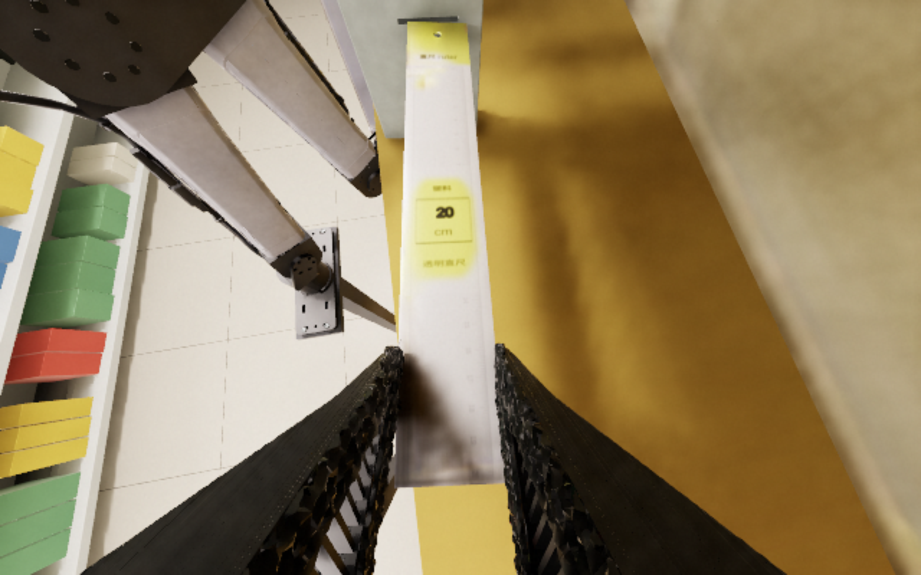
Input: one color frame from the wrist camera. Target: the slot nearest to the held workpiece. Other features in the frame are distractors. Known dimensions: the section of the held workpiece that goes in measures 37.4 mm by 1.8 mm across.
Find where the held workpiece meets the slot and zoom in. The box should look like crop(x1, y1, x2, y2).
crop(340, 0, 580, 240)
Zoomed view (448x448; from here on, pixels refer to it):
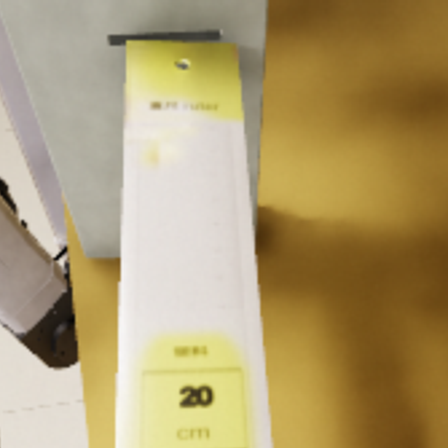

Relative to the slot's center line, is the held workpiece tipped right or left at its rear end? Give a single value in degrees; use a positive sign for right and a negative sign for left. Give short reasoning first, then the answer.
Leading end at (182, 43)
50 mm back along its center line: (185, 144)
If it were straight, that would be at (185, 154)
The difference has a component of 0.3 px left
At about 3.24 px/mm, that's 0.3 / 3.24 = 0.1 mm
Its rear end leans asin(0.1 / 50) = 0° that way
Answer: 0

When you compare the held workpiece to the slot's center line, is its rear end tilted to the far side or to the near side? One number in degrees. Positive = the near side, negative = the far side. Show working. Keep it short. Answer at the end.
Leading end at (182, 43)
50 mm back along its center line: (185, 144)
If it were straight, that would be at (185, 154)
The difference has a component of 10.5 px to the near side
At about 3.29 px/mm, that's 10.5 / 3.29 = 3.2 mm
Its rear end leans asin(3.2 / 50) = 4° that way, so its leading end points to the far side
Answer: 4

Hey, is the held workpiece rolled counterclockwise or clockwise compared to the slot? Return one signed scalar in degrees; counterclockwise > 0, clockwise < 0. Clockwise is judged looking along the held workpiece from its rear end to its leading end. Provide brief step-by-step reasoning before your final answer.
Across its leading end, its midline runs from (126, 42) to (236, 45)
Matched to the slot, that would run from (127, 46) to (237, 40)
So it's rolled about 3° clockwise
Answer: -3
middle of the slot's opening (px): (164, 37)
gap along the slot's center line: 2.7 mm
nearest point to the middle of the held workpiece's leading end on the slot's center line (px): (164, 43)
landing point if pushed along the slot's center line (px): (181, 38)
